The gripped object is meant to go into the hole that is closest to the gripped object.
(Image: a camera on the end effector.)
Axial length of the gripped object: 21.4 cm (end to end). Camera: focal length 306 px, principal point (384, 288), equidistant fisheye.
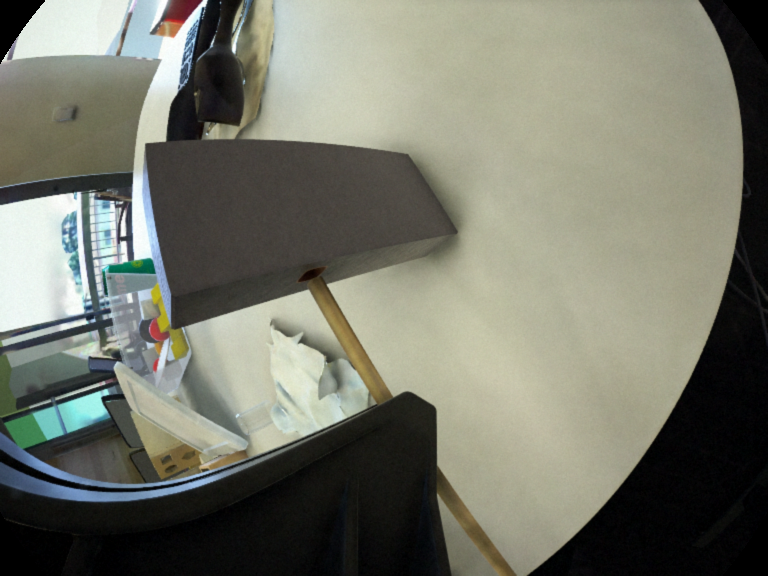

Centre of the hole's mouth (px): (311, 274)
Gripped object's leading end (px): (314, 280)
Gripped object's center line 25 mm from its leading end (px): (358, 357)
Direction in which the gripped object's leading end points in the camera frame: [-0.52, -0.84, 0.15]
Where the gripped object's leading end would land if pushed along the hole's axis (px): (312, 278)

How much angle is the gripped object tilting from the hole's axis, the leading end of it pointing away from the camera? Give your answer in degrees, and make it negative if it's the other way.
+1

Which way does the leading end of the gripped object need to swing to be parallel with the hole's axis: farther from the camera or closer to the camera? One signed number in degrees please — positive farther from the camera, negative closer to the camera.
-1

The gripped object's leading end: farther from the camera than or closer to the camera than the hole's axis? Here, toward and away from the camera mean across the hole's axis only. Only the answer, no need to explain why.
Farther

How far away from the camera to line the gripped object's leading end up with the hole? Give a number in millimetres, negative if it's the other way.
-3.8
